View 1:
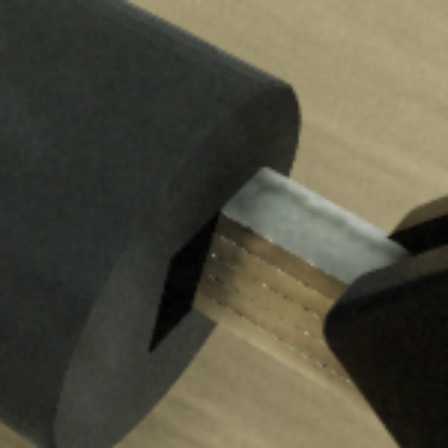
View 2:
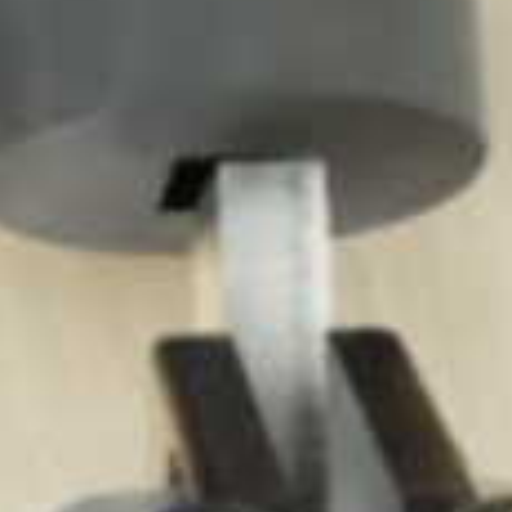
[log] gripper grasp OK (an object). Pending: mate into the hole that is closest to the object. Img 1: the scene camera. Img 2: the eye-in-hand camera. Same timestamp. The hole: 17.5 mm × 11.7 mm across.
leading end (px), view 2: (254, 184)

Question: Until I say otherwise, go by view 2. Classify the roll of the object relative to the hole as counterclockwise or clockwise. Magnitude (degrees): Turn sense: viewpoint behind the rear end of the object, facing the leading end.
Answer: 1° clockwise

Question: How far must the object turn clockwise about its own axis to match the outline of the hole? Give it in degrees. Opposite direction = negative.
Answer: -1
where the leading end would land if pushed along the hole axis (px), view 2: (253, 157)
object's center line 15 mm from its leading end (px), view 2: (261, 338)
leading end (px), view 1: (225, 236)
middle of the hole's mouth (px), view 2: (223, 184)

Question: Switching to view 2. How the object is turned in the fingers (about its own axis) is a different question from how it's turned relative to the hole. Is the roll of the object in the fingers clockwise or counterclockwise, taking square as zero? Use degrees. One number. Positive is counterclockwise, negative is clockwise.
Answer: -2

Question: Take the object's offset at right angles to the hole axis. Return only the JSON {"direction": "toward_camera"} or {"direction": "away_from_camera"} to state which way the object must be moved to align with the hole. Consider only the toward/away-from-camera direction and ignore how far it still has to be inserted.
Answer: {"direction": "away_from_camera"}

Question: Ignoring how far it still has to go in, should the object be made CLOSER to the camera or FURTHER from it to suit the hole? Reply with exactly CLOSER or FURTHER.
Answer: FURTHER
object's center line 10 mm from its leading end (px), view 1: (300, 280)
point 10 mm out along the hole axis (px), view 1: (256, 324)
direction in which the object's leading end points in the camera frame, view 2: [-0.02, -0.99, 0.15]
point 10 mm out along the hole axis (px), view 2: (228, 282)
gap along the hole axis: 2.7 mm
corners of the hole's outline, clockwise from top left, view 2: (177, 157), (297, 154), (265, 210), (155, 212)
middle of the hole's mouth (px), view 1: (185, 281)
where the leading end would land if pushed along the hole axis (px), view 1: (205, 225)

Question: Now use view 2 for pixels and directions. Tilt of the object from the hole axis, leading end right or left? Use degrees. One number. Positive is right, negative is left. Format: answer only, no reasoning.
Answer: 0

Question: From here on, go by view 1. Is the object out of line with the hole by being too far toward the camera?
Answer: Yes

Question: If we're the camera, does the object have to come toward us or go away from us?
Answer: away from us

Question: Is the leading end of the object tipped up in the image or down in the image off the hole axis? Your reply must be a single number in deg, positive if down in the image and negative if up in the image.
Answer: 0
